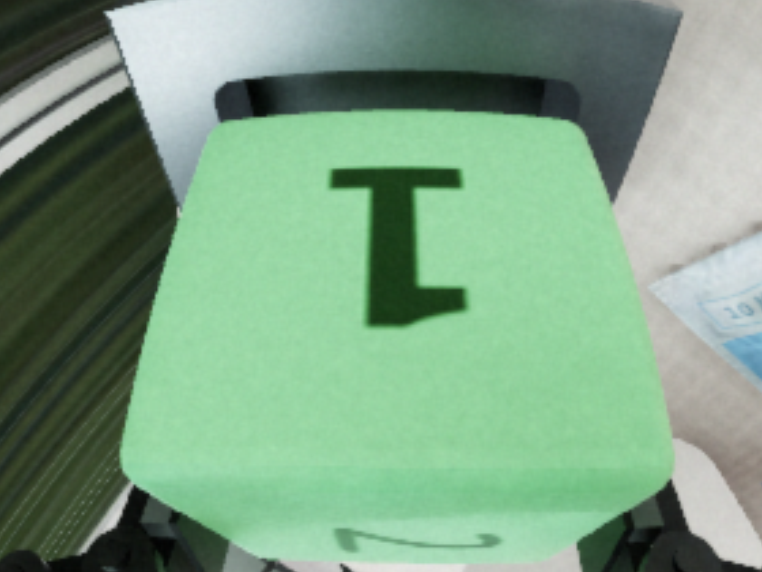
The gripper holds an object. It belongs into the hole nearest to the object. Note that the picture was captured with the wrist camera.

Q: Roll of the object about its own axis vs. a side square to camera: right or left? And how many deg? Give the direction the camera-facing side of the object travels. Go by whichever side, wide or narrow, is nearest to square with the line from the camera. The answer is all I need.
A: Right, 1°

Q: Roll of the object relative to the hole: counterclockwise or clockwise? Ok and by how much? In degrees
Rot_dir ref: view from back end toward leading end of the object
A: Counterclockwise, 1°

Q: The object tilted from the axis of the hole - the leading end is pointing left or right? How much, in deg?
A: Right, 1°

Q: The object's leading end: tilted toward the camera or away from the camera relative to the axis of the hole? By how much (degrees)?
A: Toward, 2°

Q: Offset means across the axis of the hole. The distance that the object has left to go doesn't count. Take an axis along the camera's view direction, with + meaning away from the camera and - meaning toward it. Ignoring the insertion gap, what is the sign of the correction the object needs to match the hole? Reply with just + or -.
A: -

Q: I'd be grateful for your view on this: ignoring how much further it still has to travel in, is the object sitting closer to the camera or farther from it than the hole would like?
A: farther
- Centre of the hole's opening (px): (402,206)
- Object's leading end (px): (401,230)
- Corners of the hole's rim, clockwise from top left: (209,83), (594,85), (527,302), (271,303)
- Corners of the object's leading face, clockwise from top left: (213,119), (589,119), (524,316), (277,314)
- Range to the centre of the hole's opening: 12.8 cm
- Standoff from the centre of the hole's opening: 5.1 mm
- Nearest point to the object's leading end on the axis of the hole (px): (403,220)
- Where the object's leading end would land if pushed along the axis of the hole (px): (401,215)
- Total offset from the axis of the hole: 3.2 mm
